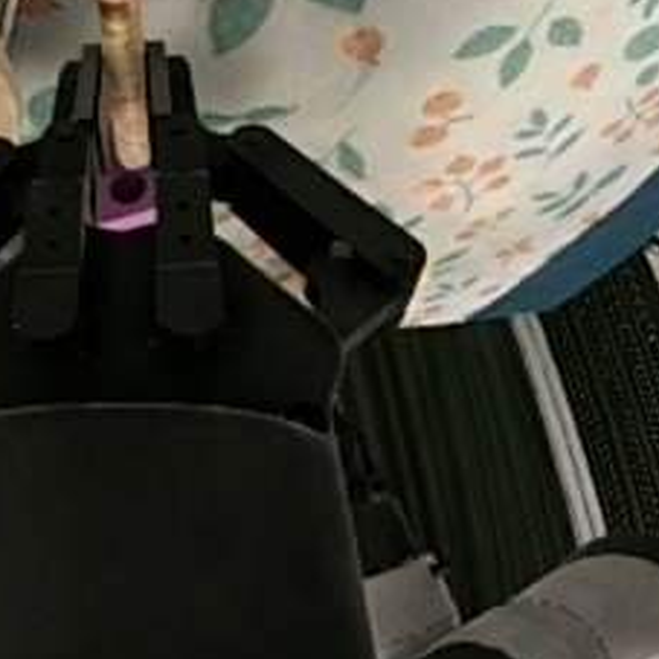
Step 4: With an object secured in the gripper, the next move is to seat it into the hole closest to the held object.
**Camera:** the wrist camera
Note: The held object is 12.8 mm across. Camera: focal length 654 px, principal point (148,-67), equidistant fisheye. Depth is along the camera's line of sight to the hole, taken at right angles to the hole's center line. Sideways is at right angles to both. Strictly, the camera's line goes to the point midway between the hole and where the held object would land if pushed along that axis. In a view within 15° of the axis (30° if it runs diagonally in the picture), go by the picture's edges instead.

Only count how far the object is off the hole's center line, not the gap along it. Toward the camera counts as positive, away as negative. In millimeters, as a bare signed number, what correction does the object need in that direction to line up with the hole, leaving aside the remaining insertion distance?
4.7
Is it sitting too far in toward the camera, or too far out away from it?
Too far out away from it
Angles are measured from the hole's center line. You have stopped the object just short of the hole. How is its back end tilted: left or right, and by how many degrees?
Right, 9.8°
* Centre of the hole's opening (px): (128,188)
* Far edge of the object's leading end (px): (130,147)
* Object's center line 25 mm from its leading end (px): (130,113)
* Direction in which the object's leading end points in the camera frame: [0.05, 0.83, 0.56]
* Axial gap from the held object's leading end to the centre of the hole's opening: 9.0 mm
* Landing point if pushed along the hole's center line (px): (141,171)
